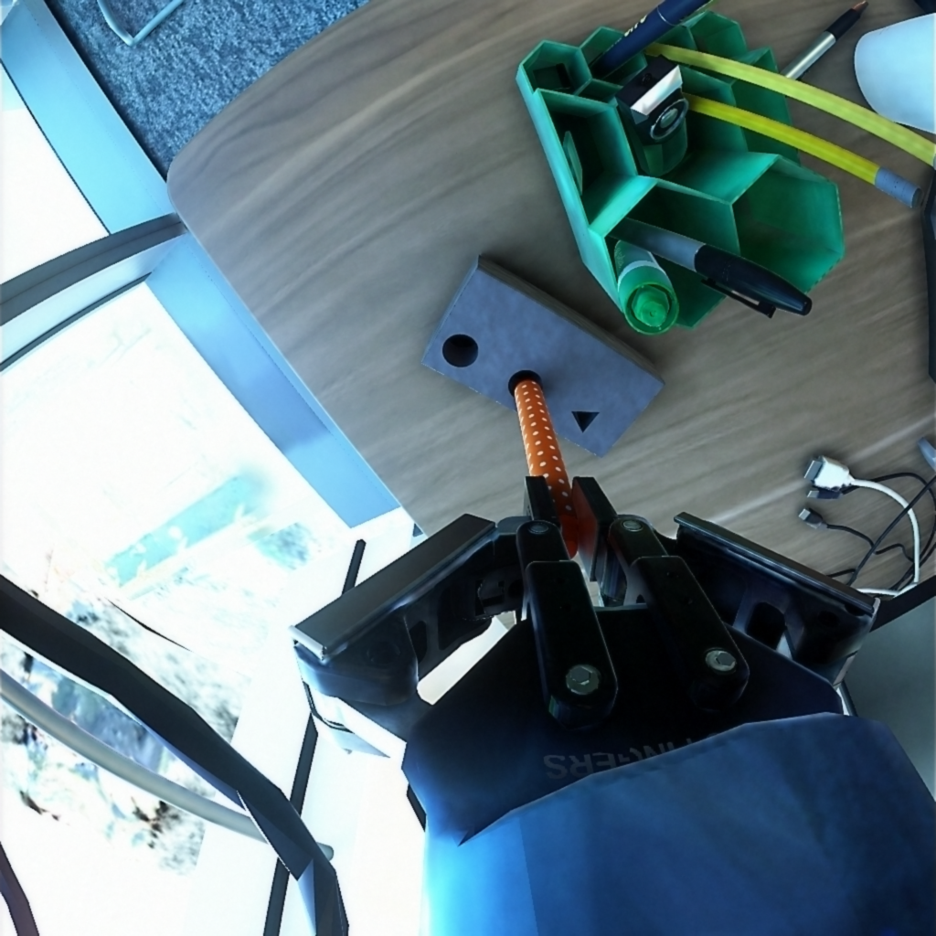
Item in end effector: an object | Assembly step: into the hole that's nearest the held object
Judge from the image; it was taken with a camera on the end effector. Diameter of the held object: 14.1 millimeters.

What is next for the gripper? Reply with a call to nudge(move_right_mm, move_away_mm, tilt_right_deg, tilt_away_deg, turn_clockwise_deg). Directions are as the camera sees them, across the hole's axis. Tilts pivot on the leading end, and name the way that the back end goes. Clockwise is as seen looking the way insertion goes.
nudge(-0.7, -2.8, -3, 1, 0)

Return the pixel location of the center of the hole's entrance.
(525, 385)

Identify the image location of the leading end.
(527, 391)

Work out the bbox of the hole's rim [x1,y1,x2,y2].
[508, 370, 542, 401]

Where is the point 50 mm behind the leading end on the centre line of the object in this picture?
(540, 442)

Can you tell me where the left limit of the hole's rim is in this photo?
(508, 388)

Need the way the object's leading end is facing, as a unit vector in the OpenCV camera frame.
[-0.01, -0.58, 0.82]

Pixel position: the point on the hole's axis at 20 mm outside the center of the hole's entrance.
(528, 404)

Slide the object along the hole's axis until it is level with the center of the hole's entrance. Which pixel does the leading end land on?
(527, 390)

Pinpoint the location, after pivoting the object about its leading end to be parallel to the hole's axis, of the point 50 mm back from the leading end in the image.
(534, 444)
